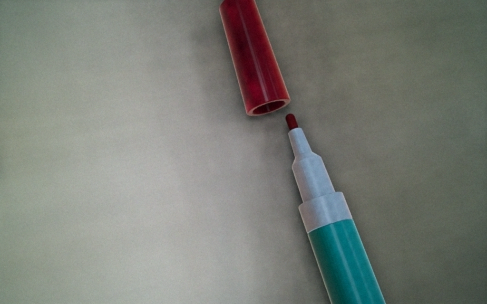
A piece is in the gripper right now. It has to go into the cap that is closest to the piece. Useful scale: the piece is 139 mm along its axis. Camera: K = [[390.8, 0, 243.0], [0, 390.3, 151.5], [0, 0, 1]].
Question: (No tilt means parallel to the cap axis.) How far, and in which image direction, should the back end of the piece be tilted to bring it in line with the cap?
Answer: 2° to the left

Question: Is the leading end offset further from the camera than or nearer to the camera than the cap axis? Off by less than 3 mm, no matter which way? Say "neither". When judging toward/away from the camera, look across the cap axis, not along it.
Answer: Further

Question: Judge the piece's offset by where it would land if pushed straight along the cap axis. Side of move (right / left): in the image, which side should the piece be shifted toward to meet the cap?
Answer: Left

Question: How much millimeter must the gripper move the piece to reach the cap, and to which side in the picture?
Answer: 6 mm to the left

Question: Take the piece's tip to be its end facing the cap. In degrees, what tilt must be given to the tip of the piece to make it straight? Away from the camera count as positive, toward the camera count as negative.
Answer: -11°

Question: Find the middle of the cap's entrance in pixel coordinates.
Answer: [268, 107]

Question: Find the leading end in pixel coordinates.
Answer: [288, 114]

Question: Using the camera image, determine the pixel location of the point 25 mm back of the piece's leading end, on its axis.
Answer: [311, 175]

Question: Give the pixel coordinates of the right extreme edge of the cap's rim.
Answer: [285, 102]

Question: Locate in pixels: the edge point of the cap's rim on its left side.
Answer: [252, 112]

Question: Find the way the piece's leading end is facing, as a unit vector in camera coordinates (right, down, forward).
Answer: [-0.28, -0.90, 0.34]

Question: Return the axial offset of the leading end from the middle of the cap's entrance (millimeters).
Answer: 4

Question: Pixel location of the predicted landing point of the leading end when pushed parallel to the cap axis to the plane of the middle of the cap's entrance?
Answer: [285, 105]
